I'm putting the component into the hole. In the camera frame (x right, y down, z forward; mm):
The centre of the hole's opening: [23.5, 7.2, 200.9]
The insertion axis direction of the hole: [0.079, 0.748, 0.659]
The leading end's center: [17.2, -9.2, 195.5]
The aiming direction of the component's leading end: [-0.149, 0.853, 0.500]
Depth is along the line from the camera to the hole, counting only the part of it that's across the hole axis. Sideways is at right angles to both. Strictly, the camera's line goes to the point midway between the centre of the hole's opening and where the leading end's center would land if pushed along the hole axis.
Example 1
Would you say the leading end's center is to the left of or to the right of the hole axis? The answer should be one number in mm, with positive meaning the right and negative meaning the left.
-5.5

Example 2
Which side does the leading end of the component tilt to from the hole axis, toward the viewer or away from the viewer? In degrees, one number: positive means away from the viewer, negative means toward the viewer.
-12

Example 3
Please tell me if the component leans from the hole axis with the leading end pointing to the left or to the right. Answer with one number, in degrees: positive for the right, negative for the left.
-12

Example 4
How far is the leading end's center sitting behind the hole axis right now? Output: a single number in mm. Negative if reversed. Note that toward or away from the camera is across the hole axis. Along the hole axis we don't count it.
6.4
